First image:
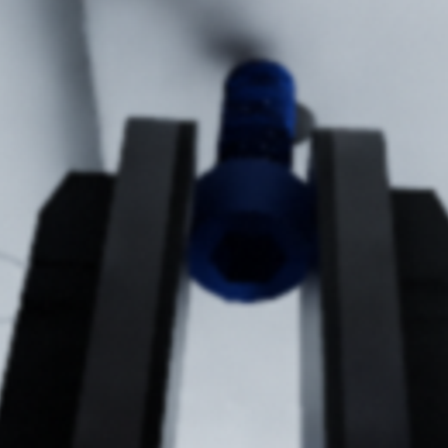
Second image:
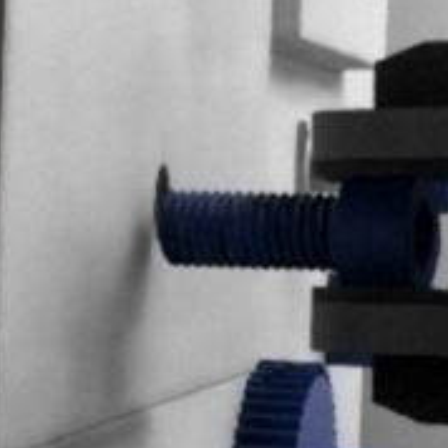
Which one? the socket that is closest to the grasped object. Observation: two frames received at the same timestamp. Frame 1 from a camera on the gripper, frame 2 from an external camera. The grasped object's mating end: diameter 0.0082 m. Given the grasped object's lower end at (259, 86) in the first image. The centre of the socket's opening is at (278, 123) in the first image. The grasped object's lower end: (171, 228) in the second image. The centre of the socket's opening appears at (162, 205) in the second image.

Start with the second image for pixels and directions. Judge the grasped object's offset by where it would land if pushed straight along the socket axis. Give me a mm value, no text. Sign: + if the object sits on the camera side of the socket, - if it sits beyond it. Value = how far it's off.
9.6
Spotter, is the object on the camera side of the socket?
Yes
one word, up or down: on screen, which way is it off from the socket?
down
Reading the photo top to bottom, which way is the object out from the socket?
Toward the bottom
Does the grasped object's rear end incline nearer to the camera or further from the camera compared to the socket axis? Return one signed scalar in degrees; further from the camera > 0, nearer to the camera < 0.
-11
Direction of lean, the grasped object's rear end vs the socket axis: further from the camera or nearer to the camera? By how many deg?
11 deg nearer
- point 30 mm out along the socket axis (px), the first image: (264, 336)
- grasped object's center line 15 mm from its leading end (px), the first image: (253, 171)
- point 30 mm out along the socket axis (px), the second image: (435, 215)
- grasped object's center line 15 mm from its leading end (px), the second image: (304, 231)
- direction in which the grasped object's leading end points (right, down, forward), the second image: [-0.89, -0.02, 0.46]
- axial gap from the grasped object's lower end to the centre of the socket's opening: 2.9 mm
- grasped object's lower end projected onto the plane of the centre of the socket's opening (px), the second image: (145, 226)
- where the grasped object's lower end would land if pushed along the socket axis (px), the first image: (261, 68)
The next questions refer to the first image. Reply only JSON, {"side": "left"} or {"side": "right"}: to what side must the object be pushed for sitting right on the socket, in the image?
{"side": "right"}
